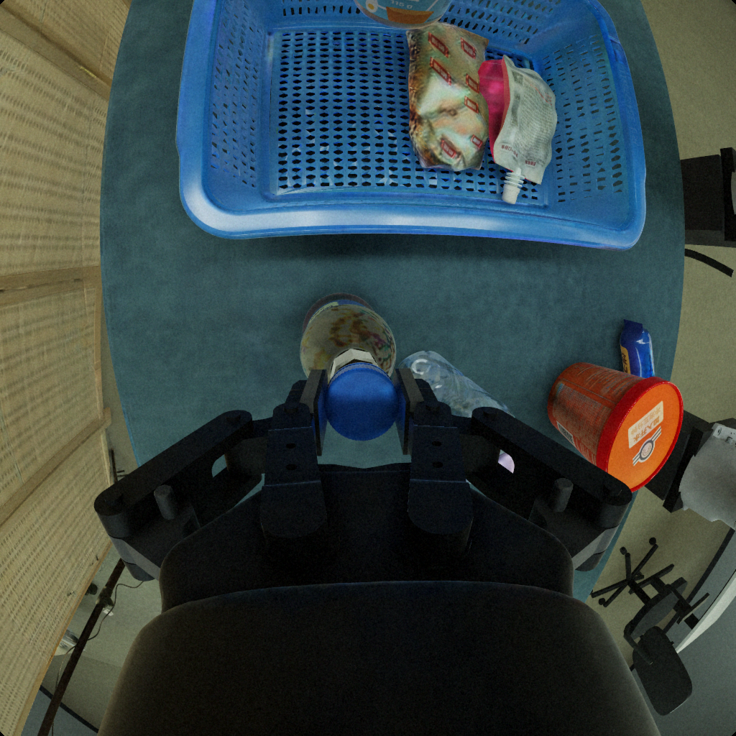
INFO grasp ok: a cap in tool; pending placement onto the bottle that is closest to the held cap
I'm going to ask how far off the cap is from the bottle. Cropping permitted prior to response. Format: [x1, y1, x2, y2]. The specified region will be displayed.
[320, 310, 440, 430]
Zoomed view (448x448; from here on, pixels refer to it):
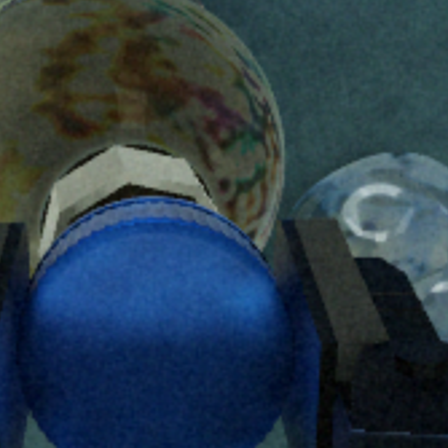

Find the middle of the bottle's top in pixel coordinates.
(141, 267)

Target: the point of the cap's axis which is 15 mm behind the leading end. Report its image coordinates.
(156, 353)

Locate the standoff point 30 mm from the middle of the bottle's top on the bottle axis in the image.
(171, 356)

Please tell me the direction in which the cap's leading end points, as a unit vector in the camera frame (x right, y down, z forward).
[-0.04, -0.12, 0.99]

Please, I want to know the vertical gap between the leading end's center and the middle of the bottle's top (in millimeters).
13.3 mm

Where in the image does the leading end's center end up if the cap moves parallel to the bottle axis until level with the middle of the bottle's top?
(141, 288)

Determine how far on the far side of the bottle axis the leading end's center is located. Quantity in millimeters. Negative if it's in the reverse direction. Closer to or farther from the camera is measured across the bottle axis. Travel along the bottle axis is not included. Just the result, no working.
2.7

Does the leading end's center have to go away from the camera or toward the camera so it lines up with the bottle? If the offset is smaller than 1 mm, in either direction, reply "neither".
toward

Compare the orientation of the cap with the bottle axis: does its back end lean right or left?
left

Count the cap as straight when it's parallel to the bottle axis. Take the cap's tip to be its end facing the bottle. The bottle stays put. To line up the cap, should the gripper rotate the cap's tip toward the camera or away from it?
Rotate the tip 10.6° toward the camera.
